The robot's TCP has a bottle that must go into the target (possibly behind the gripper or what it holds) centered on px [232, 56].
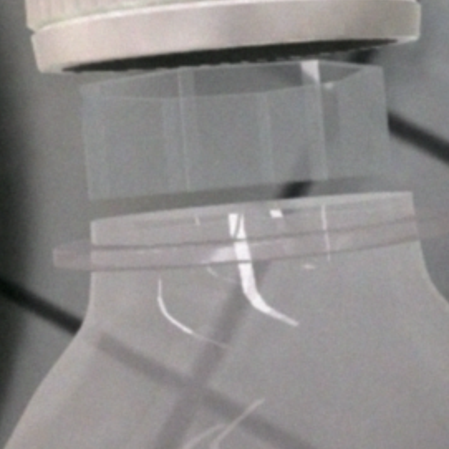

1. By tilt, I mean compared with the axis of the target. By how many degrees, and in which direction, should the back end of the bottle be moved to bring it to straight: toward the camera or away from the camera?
5°, away from the camera
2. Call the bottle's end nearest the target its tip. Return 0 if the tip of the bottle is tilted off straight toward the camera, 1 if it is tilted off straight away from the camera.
1
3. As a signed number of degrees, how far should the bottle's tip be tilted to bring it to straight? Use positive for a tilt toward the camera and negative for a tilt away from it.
+5°
